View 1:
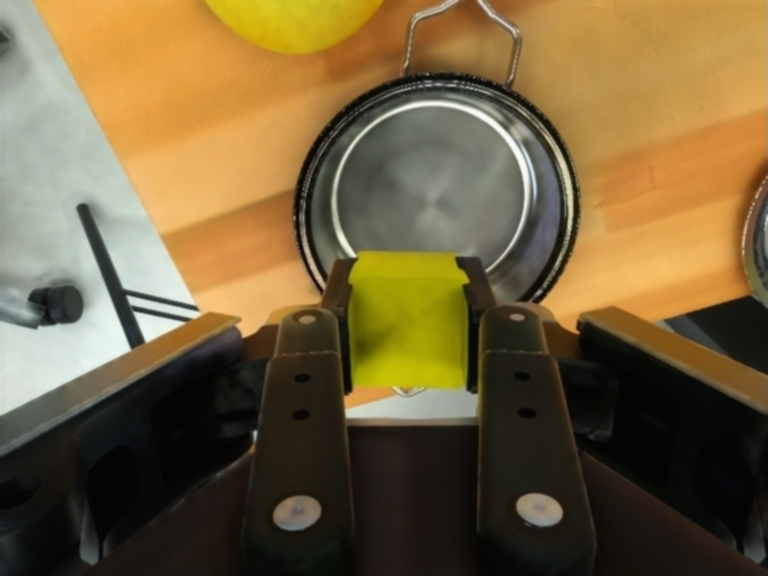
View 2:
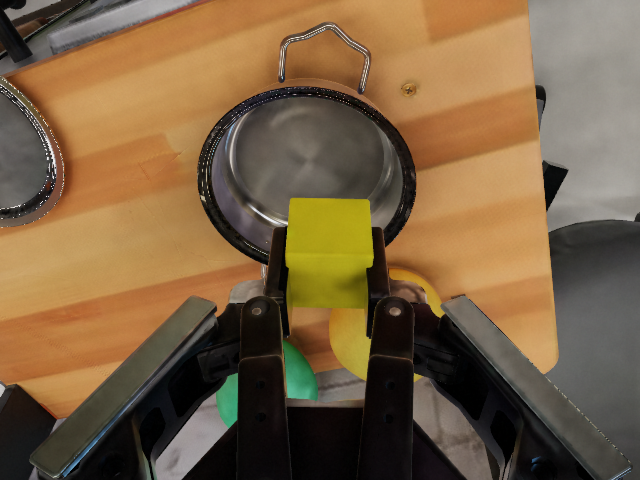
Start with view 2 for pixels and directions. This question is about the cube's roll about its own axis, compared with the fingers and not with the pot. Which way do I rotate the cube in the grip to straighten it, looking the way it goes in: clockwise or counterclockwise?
counterclockwise
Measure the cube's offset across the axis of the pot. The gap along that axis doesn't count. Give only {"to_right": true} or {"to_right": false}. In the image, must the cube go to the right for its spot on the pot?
{"to_right": false}
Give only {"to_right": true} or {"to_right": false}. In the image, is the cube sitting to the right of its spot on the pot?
{"to_right": true}
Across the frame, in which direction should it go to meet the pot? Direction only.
left
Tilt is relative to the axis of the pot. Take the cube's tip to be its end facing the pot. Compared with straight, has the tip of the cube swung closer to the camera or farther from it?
closer
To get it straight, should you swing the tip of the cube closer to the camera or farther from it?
farther
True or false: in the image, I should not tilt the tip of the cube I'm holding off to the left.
True
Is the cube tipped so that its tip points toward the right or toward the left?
Its tip points toward the left.
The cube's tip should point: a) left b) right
b
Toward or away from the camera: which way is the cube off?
Toward the camera
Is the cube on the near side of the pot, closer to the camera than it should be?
Yes
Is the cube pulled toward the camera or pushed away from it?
pulled
